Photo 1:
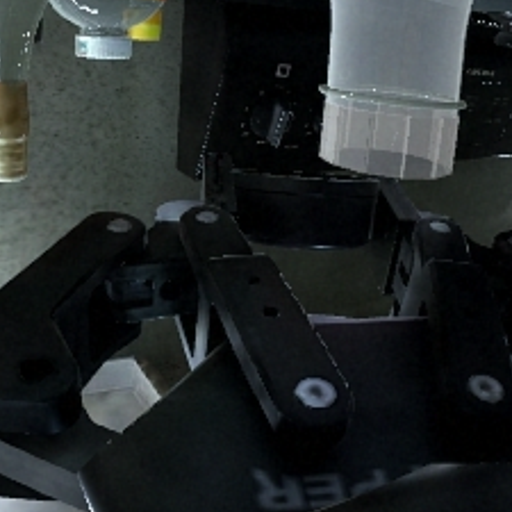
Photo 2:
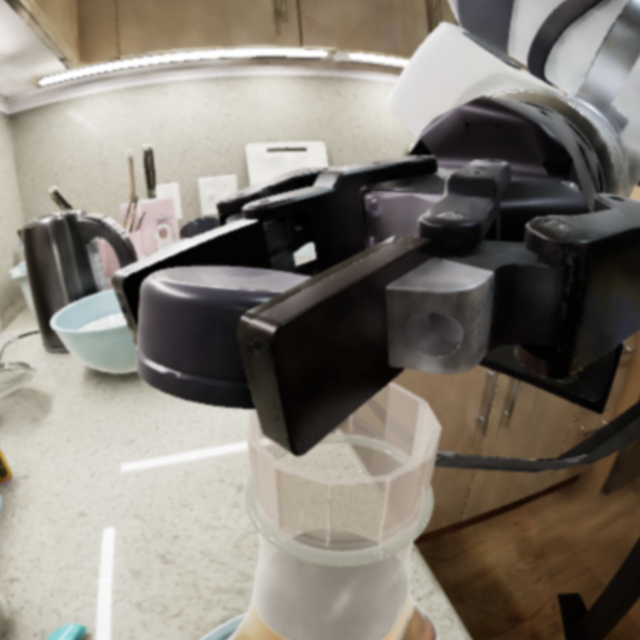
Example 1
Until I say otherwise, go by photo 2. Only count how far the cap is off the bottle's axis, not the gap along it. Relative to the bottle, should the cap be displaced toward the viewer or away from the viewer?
Toward the viewer

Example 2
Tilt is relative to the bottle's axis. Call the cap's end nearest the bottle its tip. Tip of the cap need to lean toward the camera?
No

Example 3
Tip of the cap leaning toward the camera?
Yes

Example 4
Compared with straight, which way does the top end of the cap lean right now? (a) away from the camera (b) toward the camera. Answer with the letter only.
a

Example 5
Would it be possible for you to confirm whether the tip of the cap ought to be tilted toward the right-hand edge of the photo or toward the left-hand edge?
It ought to be tilted toward the right-hand edge.

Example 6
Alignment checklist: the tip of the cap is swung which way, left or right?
left

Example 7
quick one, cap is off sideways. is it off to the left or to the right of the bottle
to the left

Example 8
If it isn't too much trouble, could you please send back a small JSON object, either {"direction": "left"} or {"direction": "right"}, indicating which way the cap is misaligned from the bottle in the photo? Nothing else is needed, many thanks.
{"direction": "left"}
